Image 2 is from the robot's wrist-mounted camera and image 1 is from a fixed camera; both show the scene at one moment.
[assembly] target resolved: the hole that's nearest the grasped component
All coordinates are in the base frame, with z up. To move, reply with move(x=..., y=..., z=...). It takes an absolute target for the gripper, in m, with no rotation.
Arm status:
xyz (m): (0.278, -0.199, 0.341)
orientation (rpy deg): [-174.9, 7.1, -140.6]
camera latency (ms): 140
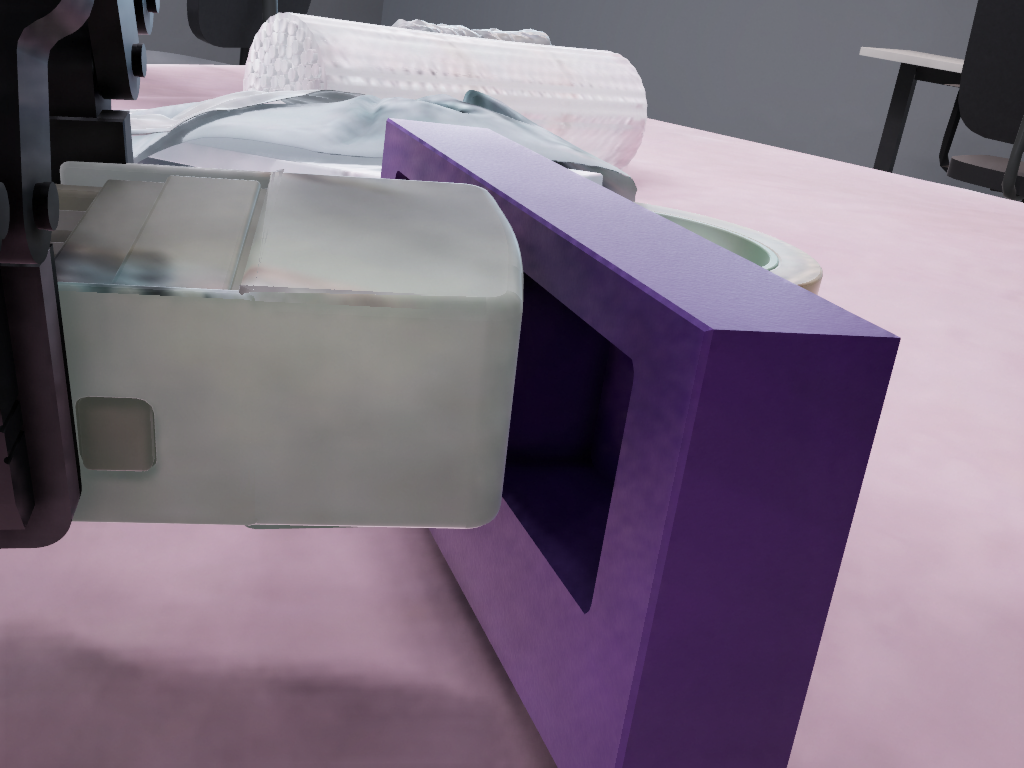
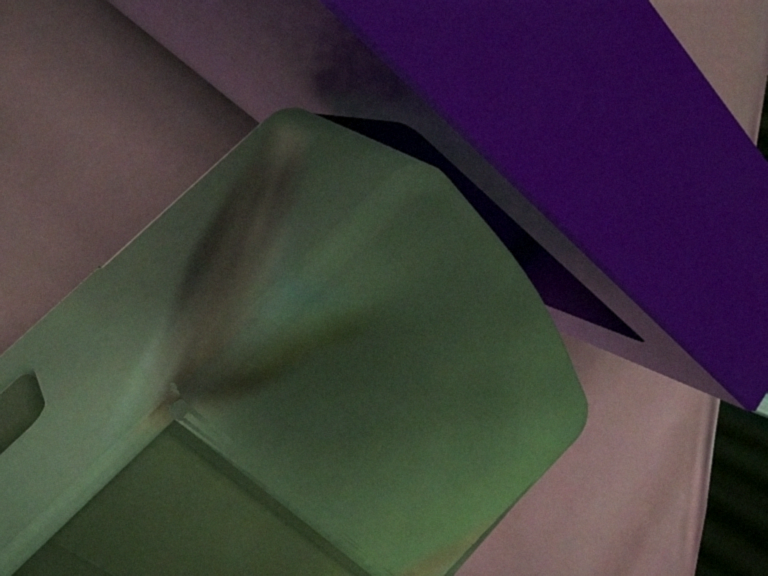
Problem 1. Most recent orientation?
[-174.9, 7.1, -140.6]
